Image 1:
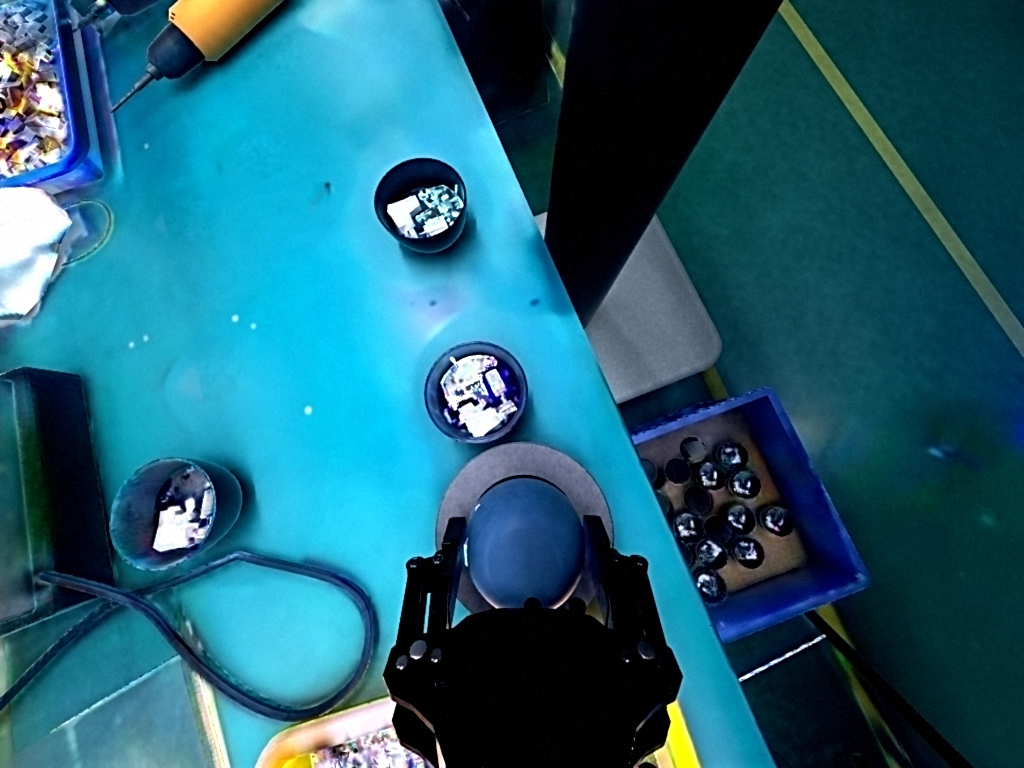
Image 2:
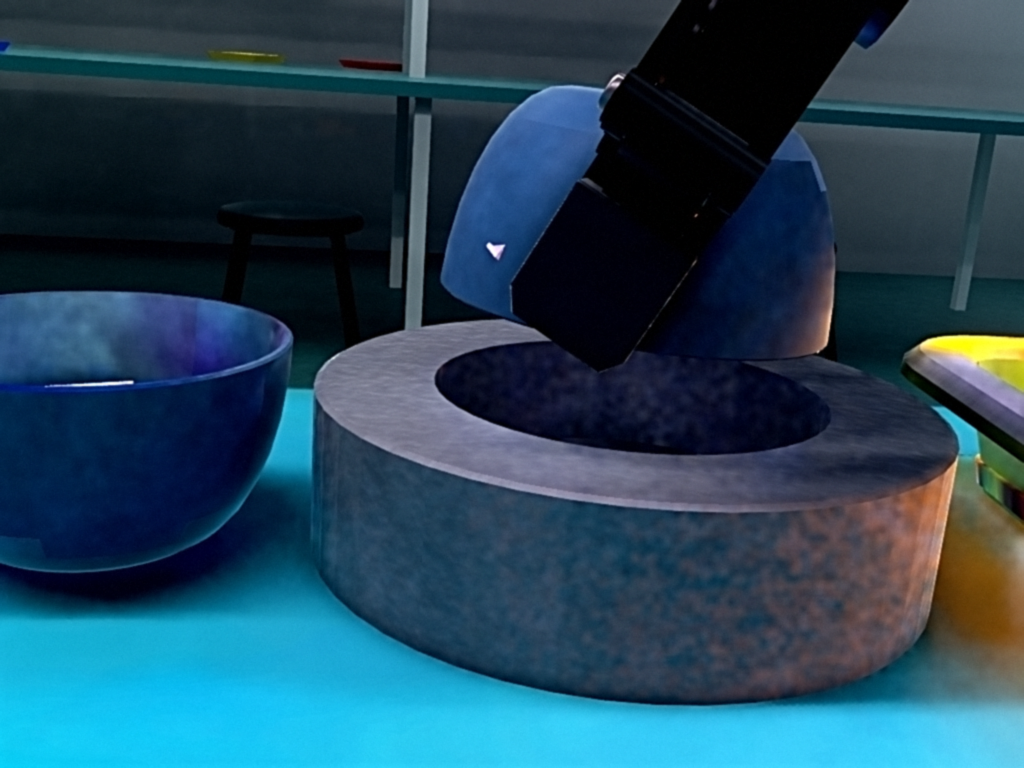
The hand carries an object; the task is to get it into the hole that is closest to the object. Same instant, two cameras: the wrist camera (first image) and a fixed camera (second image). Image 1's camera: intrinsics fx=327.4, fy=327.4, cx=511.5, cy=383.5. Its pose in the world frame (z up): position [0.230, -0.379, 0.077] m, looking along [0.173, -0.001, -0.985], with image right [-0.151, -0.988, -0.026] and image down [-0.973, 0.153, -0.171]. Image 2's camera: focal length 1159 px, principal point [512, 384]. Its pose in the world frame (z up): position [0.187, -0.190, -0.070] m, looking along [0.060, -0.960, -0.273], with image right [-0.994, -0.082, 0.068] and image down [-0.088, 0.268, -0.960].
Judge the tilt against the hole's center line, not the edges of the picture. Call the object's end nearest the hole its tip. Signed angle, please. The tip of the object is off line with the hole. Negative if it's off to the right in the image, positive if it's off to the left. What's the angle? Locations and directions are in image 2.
4°

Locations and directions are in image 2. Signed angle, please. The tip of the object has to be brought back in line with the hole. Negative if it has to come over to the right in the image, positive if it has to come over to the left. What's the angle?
-4°
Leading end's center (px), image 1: [524, 537]

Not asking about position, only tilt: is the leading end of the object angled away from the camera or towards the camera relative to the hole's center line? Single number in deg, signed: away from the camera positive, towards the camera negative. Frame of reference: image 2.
-1
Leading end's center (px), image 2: [631, 306]
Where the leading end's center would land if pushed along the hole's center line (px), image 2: [623, 387]
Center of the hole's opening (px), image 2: [630, 388]
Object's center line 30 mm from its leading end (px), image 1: [526, 563]

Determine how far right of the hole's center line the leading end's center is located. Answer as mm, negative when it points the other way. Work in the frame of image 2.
-1.1
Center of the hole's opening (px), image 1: [523, 532]
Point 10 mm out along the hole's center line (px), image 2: [636, 329]
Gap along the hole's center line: 13.7 mm
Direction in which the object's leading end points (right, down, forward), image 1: [0.01, 0.10, 0.99]
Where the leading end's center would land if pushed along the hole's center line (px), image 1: [524, 530]

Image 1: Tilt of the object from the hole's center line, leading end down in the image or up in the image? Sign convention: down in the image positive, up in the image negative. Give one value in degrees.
-4

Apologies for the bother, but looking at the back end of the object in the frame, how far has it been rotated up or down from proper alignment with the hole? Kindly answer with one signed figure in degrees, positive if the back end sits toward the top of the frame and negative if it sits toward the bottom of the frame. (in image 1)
-4°
